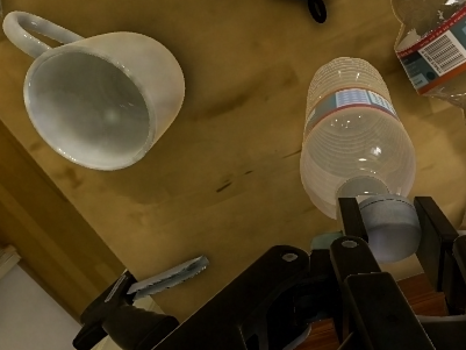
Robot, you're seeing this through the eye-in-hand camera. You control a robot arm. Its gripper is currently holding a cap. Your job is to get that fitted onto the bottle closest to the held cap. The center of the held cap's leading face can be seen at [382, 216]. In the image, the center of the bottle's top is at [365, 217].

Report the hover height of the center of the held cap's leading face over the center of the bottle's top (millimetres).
13.1

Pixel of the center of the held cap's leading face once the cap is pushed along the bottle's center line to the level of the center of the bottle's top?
[379, 199]

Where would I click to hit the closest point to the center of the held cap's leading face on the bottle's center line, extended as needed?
[368, 234]

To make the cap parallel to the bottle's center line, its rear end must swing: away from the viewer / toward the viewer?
Toward

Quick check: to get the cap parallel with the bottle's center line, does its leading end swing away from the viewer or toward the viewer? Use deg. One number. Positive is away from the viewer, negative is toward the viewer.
15

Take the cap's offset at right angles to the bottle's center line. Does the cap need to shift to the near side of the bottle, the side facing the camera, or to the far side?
far

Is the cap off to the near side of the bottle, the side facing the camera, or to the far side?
near
